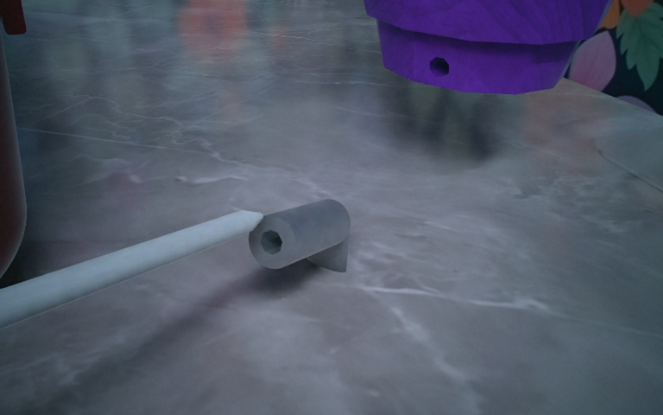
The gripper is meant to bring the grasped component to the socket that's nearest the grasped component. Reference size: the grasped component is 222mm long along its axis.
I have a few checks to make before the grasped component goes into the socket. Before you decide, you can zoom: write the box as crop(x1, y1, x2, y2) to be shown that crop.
crop(180, 140, 330, 290)
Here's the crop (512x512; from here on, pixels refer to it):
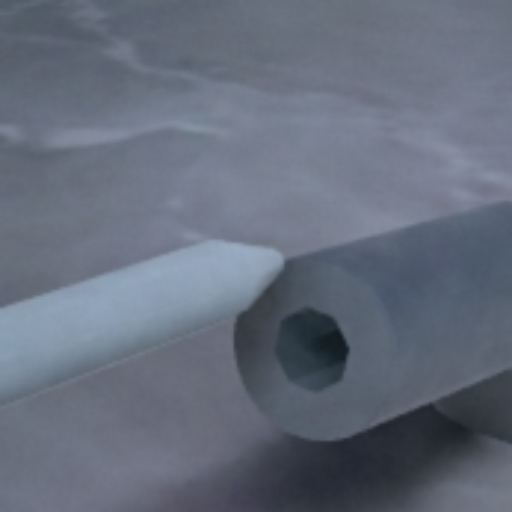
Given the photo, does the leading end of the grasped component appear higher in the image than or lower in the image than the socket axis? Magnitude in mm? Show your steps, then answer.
Leading end at [275, 260], socket at [311, 350]
Gap along the axis ≈ 2.0 mm
Pushed straight in, it lands at [288, 256]
Its miss has a component of 95.7 px up in the image
Scale that way ≈ 12.41 px/mm
Offset = 95.7 / 12.41 = 7.7 mm
So: higher, 7.7 mm
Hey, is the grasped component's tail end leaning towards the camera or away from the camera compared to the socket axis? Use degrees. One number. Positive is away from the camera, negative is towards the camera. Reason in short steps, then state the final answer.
If it were straight, the grasped component would be seen about 34° from end-on
It's seen about 35° from end-on
Its tail end leans 35 - 34 = 1° away from the camera, so its leading end points towards the camera
So: 1
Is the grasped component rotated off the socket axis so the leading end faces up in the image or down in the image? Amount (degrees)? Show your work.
Leading end at [275, 260]
20 mm back along its center line: [123, 314]
If it were straight, that would be at [124, 301]
The difference has a component of 12.6 px down in the image
At about 13.96 px/mm, that's 12.6 / 13.96 = 0.9 mm
Its tail end leans asin(0.9 / 20) = 3° that way, so its leading end points up in the image
So: up, 3 deg
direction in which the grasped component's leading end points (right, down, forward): [0.45, -0.18, 0.88]
